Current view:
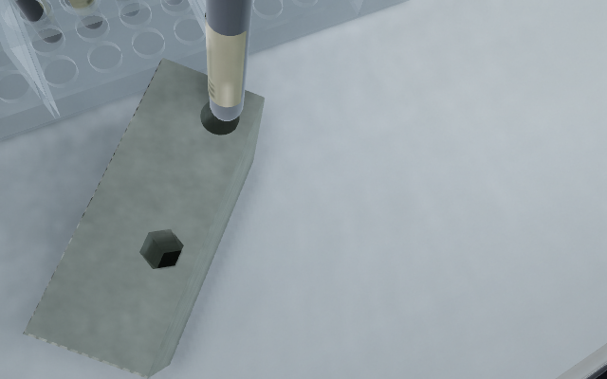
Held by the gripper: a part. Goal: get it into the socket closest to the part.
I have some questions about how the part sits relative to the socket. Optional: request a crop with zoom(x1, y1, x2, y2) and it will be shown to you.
zoom(150, 30, 290, 170)
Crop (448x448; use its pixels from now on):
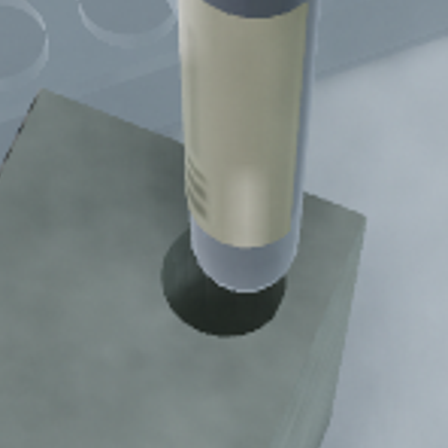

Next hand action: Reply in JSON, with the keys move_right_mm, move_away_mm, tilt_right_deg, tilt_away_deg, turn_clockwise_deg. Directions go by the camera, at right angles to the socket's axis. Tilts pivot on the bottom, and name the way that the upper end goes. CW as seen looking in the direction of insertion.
{"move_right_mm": -1.7, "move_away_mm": -1.5, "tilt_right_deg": 0, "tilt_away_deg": -3, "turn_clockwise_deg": 0}

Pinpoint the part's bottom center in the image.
[244, 253]

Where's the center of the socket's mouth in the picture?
[225, 277]

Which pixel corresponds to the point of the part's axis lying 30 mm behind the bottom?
[248, 69]

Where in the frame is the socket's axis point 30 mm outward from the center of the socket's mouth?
[224, 118]

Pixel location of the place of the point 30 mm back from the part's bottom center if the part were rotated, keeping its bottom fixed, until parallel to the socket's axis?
[247, 87]

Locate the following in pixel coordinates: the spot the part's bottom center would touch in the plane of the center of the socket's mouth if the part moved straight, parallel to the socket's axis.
[244, 263]

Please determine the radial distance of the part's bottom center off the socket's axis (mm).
2.3 mm

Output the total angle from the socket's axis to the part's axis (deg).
3°
